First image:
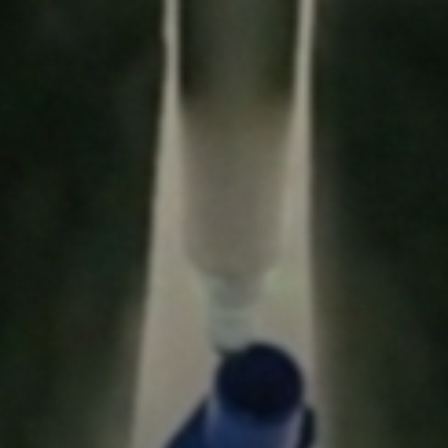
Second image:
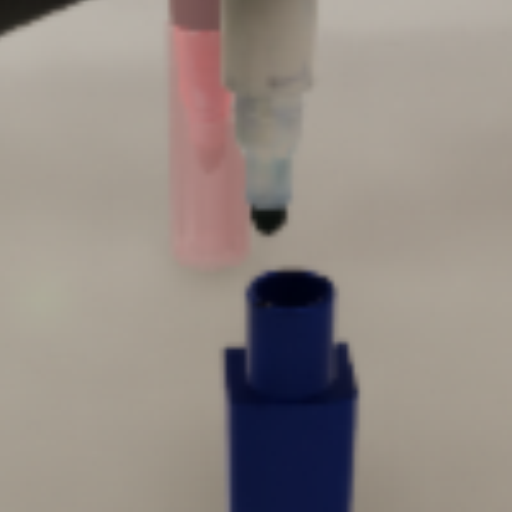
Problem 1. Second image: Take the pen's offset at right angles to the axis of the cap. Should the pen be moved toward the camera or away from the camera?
toward the camera
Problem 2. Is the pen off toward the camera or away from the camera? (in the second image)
away from the camera
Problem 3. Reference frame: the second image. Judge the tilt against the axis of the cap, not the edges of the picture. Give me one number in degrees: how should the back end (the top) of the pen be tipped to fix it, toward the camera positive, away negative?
+5°
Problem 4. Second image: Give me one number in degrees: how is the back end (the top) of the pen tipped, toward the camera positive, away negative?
-5°
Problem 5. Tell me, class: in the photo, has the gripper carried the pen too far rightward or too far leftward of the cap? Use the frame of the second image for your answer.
It has carried it too far leftward.
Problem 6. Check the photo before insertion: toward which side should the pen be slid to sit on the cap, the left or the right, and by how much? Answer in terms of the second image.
The right, 2 mm
